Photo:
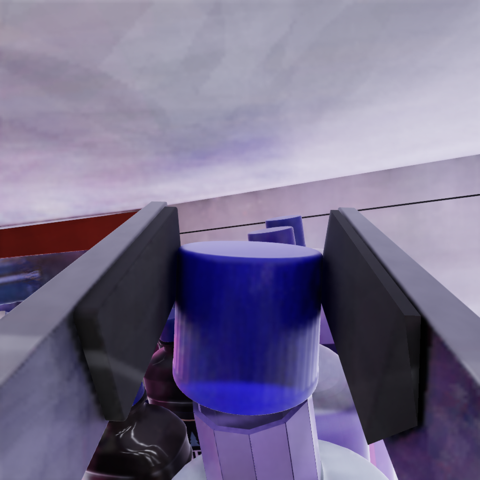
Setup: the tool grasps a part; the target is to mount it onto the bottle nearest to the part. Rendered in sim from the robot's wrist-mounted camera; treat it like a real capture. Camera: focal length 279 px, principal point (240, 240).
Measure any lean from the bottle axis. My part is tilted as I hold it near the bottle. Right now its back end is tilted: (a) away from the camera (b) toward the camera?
a
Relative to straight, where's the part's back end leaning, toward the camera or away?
It's leaning away from the camera.
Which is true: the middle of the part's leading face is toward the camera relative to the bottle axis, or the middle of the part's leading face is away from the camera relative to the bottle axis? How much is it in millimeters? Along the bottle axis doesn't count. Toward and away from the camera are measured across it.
0.1 mm toward
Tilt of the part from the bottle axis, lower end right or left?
Left
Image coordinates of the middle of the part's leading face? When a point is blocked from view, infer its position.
(245, 365)
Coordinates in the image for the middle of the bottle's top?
(249, 385)
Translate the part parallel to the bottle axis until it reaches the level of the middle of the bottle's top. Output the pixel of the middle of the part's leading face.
(248, 385)
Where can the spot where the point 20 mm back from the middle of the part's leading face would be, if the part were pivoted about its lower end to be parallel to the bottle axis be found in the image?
(233, 297)
